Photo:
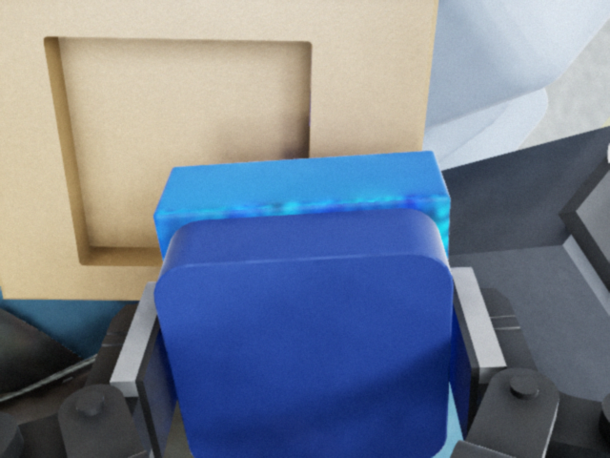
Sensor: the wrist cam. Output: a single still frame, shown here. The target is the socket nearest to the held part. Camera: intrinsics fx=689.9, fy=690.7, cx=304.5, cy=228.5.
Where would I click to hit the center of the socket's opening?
(186,162)
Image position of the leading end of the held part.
(311,266)
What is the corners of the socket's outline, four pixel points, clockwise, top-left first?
(42,36), (312,41), (306,268), (79,265)
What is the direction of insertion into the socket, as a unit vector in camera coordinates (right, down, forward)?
[-0.01, -0.49, 0.87]
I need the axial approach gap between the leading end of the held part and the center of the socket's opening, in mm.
23.1 mm
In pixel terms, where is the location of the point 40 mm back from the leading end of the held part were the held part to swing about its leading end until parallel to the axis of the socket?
(314,366)
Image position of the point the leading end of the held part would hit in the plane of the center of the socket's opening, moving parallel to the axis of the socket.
(309,224)
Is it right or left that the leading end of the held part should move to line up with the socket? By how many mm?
Left, 37.2 mm
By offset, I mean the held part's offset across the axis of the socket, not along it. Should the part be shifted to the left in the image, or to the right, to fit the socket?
It should be shifted to the left.
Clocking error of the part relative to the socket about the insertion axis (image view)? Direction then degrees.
CCW 5.5 deg
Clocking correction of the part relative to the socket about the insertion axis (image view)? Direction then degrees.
CW 5.5 deg
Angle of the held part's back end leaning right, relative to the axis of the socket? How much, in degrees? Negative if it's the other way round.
-0.8
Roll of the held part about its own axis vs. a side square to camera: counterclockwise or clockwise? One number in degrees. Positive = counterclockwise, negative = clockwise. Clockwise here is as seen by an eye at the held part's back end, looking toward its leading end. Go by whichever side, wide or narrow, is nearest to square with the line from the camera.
+4.5
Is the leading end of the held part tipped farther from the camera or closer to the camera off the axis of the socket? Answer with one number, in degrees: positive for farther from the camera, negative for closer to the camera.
-2.3
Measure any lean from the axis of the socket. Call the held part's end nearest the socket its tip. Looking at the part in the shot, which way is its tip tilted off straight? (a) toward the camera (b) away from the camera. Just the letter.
a
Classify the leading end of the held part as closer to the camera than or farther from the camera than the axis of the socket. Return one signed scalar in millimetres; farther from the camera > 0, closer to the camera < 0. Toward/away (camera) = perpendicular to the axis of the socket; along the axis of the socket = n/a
+13.7
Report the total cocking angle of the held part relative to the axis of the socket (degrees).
2.5°
